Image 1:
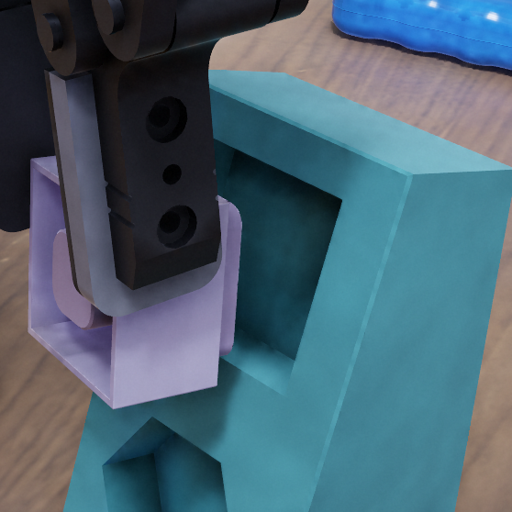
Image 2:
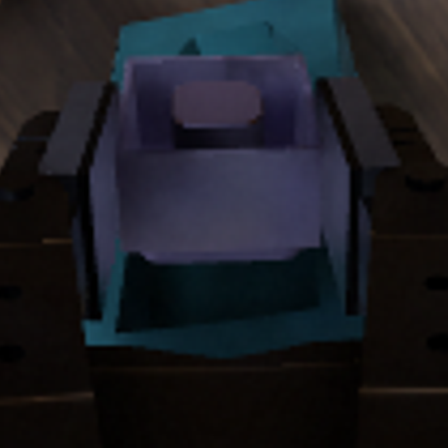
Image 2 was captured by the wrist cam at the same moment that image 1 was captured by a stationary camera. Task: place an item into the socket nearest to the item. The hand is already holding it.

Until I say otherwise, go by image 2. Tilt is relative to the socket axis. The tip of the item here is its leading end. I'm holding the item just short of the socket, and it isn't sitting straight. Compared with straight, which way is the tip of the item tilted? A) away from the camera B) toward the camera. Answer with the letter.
B
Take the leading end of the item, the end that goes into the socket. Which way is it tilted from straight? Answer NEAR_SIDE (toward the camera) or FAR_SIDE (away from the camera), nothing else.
NEAR_SIDE
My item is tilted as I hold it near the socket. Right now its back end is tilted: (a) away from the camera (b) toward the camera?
a
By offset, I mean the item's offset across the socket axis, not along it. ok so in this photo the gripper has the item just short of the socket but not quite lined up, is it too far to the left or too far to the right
too far to the right
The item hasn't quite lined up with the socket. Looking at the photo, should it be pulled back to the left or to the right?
It should be pulled back to the left.
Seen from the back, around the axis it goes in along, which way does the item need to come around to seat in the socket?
Clockwise
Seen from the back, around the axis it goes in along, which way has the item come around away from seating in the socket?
Counterclockwise
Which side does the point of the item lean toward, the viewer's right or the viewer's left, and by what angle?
The viewer's left, 17°
